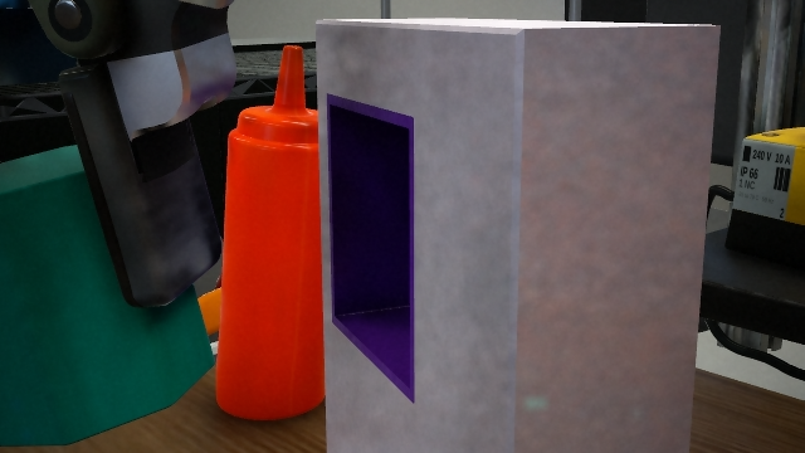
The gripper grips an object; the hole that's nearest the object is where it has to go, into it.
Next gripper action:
Tilt the object's rear end 12° up in the image and 2° away from the camera, pivoting on its leading end. Turn it 2° clockwise, as seen from its rear end. Move the object 4.9 mm towards the camera. Then push it straight in.
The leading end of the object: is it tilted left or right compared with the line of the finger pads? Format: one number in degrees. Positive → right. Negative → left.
46
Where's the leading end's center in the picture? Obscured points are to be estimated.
(176, 248)
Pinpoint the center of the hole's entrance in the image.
(366, 235)
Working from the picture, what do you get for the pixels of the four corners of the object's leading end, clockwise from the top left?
(134, 134), (156, 142), (219, 366), (193, 338)
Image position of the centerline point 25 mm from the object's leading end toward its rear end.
(30, 295)
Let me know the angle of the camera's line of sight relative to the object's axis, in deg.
80°
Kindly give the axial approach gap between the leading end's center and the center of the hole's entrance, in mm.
33.9 mm
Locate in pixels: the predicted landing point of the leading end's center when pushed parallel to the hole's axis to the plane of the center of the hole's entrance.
(357, 230)
